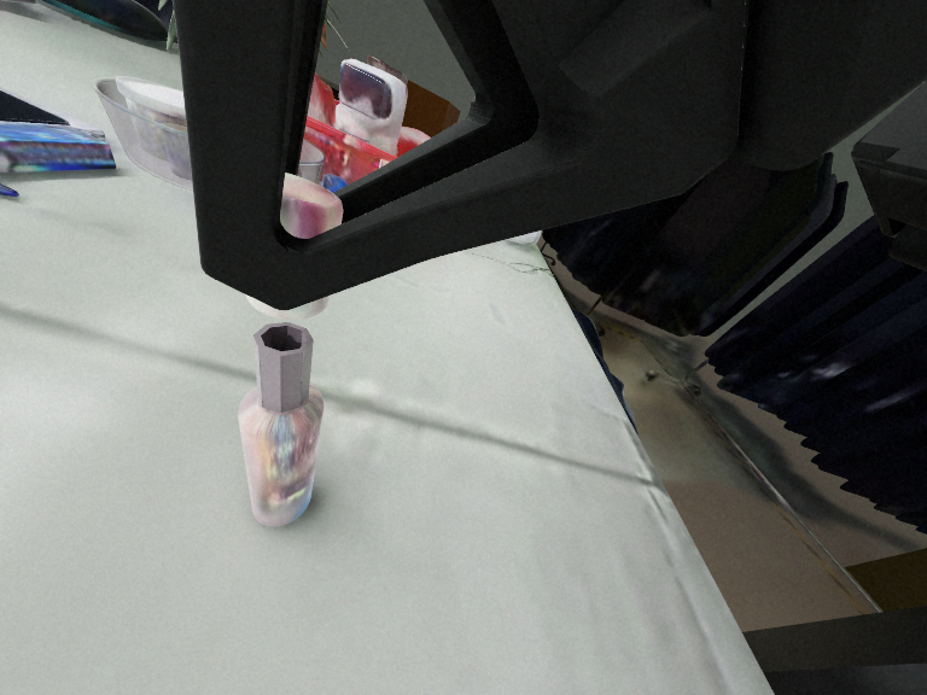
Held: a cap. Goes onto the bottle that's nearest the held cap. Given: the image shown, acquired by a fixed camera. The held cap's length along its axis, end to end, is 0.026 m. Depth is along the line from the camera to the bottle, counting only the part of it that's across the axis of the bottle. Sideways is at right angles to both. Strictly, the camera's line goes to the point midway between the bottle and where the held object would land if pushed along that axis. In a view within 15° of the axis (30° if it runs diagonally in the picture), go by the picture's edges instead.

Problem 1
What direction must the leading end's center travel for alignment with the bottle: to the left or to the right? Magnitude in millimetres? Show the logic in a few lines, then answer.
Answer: Leading end at x=289, y=300, bottle at x=284, y=337
Gap along the axis ≈ 9.5 mm
Pushed straight on, it lands at x=288, y=330
Its miss has a component of 3.9 px to the right
Scale that way ≈ 4.64 px/mm
Offset = 3.9 / 4.64 = 0.8 mm
Answer: Left, 0.8 mm
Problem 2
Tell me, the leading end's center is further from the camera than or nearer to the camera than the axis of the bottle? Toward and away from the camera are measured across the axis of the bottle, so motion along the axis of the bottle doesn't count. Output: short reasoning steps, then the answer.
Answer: Leading end at x=289, y=300, bottle at x=284, y=337
Gap along the axis ≈ 9.5 mm
Pushed straight on, it lands at x=288, y=330
Its miss has a component of 7.7 px further from the camera
Scale that way ≈ 2.58 px/mm
Offset = 7.7 / 2.58 = 3.0 mm
Answer: Further
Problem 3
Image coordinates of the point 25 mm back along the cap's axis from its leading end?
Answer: x=296, y=191
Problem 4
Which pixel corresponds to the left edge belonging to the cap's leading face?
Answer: x=245, y=295
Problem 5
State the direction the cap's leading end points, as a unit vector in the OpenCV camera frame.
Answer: [-0.40, 0.73, 0.56]
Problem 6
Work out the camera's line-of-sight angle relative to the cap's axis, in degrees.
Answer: 55 deg
